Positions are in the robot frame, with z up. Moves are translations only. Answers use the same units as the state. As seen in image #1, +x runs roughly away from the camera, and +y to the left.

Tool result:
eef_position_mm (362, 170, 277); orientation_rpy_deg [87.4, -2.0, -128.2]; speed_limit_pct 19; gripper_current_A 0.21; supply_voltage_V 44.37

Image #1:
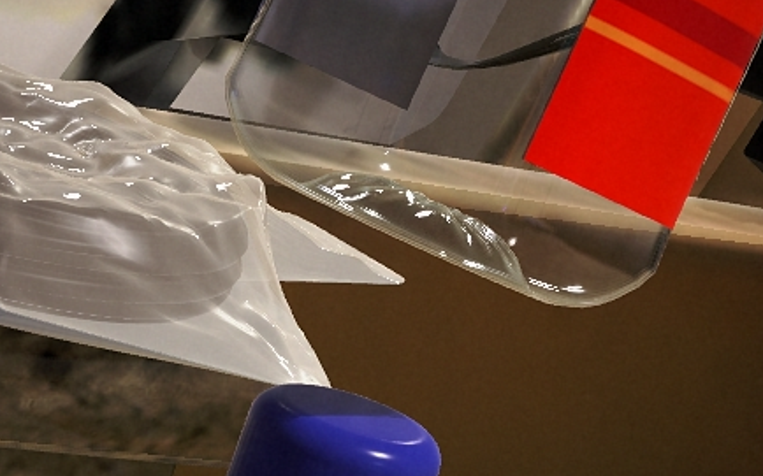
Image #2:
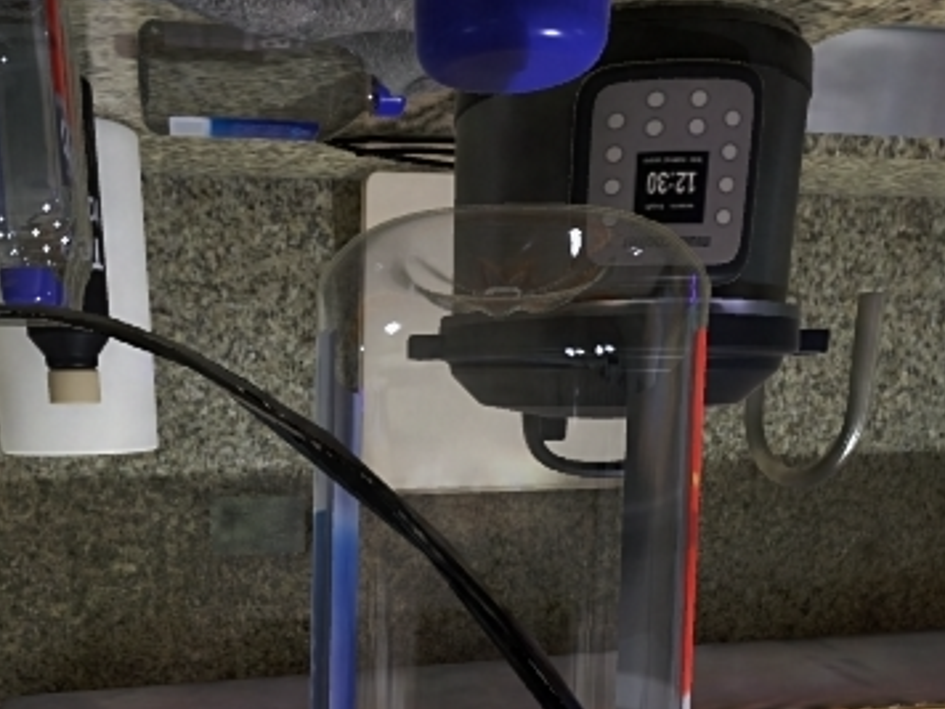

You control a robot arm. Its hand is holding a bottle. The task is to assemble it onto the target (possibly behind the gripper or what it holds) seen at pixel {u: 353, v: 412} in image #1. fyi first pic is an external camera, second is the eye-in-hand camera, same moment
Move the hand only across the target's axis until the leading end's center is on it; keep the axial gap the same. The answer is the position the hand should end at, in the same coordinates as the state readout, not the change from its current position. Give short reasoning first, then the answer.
Now at (362, 170, 277)
Move by (-1, 0, 0)
x: 362 - 1 = 361
y: 170 + 0 = 170
z: 277 + 0 = 277
=> (361, 170, 277)
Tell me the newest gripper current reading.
0.21 A
